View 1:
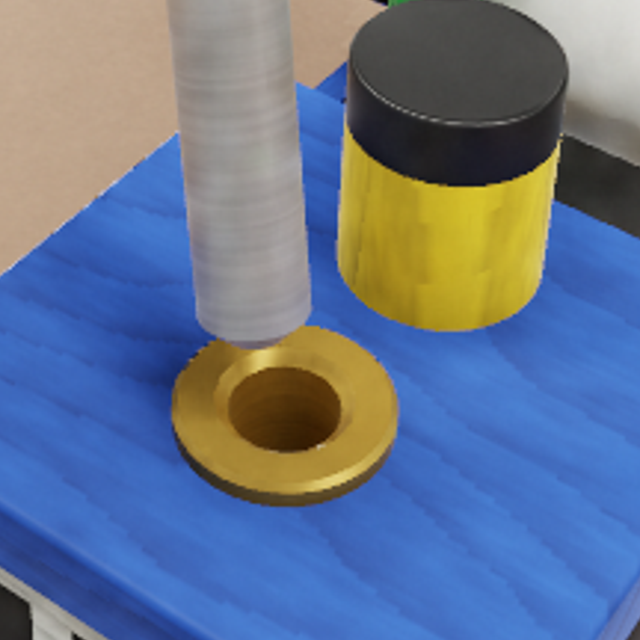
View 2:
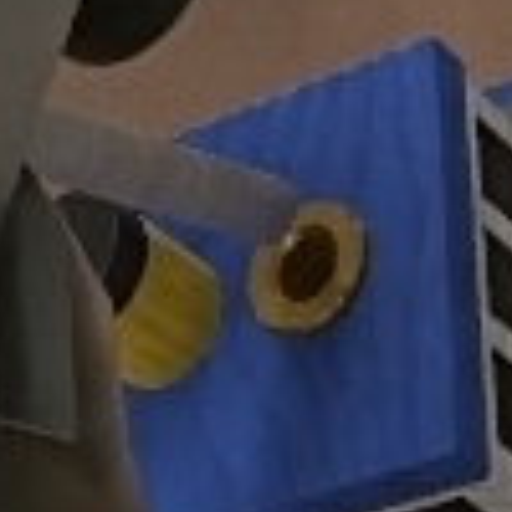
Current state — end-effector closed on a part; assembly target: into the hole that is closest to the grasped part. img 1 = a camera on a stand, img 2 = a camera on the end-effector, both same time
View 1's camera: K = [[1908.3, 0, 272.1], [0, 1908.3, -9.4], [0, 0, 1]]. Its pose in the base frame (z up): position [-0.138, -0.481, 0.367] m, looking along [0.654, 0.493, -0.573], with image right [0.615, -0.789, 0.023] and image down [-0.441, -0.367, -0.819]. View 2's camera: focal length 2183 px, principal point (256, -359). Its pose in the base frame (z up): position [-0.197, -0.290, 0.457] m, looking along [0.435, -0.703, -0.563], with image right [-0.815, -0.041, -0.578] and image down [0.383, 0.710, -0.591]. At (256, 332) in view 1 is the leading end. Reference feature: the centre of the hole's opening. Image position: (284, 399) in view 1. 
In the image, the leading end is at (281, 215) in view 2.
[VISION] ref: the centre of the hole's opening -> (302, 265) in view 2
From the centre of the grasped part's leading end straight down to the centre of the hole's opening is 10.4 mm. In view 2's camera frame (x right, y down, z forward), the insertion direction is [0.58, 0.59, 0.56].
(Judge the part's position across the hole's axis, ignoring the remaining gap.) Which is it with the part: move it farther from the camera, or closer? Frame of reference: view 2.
Move it farther from the camera, 2.8 mm.

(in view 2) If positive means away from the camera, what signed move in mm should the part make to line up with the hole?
+2.8 mm

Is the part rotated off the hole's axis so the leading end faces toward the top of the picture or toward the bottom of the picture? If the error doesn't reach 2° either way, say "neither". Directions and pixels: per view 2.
up
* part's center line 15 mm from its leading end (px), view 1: (239, 140)
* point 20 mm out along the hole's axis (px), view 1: (292, 195)
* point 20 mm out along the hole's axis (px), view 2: (204, 190)
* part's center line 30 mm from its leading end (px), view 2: (99, 158)
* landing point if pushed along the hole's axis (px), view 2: (330, 253)
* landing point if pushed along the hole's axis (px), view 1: (253, 434)
